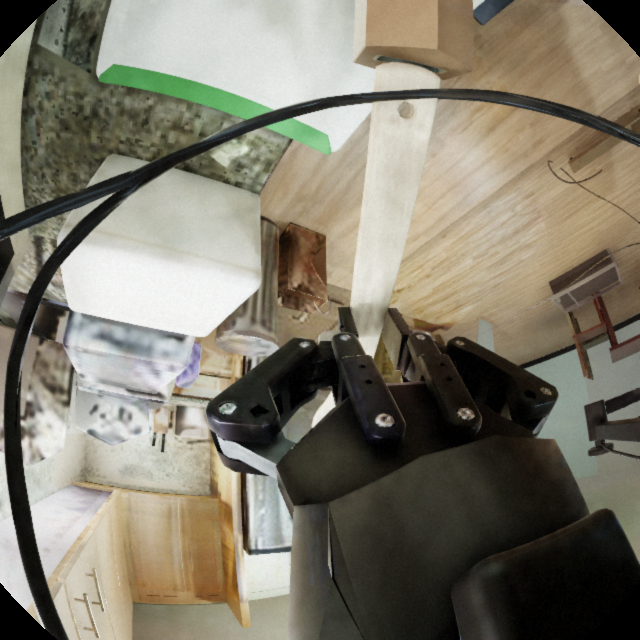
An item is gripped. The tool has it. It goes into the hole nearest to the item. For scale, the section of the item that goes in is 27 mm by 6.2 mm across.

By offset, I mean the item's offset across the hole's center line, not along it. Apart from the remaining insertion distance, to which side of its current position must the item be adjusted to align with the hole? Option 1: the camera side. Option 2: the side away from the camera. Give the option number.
2
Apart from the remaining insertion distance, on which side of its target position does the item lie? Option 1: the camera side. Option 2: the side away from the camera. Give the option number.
1
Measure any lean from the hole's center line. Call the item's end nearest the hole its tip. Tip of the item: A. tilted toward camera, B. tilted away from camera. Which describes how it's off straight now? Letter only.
A
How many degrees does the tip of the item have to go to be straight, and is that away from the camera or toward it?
7°, away from the camera
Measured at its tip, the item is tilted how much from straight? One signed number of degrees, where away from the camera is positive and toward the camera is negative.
-7°
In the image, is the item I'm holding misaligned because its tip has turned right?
Yes
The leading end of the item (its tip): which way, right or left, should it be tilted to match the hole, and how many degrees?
Left, 3°
